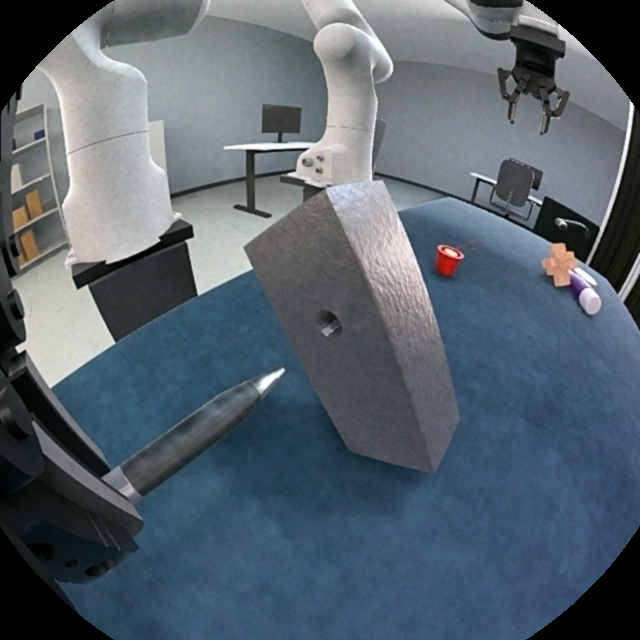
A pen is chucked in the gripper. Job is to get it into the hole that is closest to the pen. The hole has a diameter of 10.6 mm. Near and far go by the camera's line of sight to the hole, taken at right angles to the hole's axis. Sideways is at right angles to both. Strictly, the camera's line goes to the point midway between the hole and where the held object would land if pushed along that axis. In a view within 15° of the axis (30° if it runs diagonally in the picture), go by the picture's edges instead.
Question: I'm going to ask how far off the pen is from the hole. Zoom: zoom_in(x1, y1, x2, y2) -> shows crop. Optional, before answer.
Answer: zoom_in(220, 280, 390, 450)
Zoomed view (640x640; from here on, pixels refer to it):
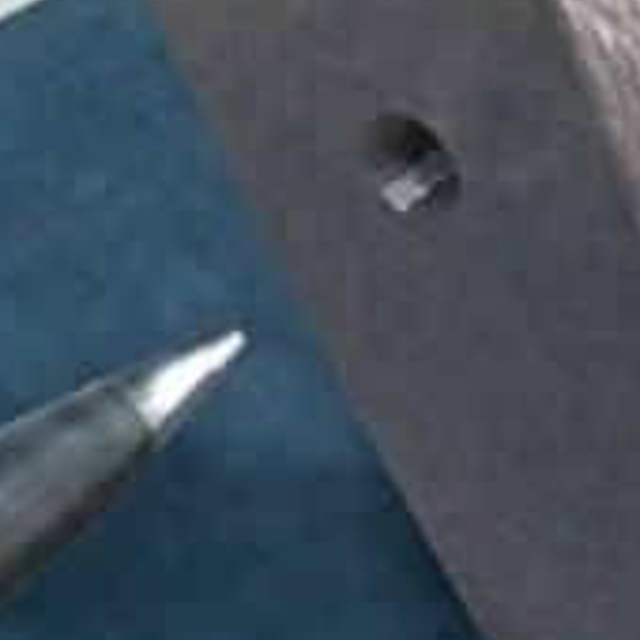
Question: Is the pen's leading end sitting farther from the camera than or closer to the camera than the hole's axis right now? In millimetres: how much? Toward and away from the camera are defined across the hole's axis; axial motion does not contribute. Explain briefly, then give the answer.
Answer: Leading end at (232, 337), hole at (408, 167)
Gap along the axis ≈ 18.8 mm
Pushed straight in, it lands at (376, 221)
Its miss has a component of 59.4 px farther from the camera
Scale that way ≈ 6.83 px/mm
Offset = 59.4 / 6.83 = 8.7 mm
Answer: 8.7 mm farther
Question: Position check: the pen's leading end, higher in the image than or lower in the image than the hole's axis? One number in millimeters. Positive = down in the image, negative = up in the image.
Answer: +2.0
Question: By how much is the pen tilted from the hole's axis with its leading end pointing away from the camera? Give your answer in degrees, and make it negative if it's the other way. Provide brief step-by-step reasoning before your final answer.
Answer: Leading end at (232, 337)
20 mm back along its center line: (49, 477)
If it were straight, that would be at (45, 486)
The difference has a component of 6.2 px closer to the camera
At about 2.66 px/mm, that's 6.2 / 2.66 = 2.3 mm
Its tail end leans asin(2.3 / 20) = 7° that way, so its leading end points farther from the camera
Answer: +7
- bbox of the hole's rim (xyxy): [361, 111, 459, 220]
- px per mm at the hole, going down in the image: 11.7
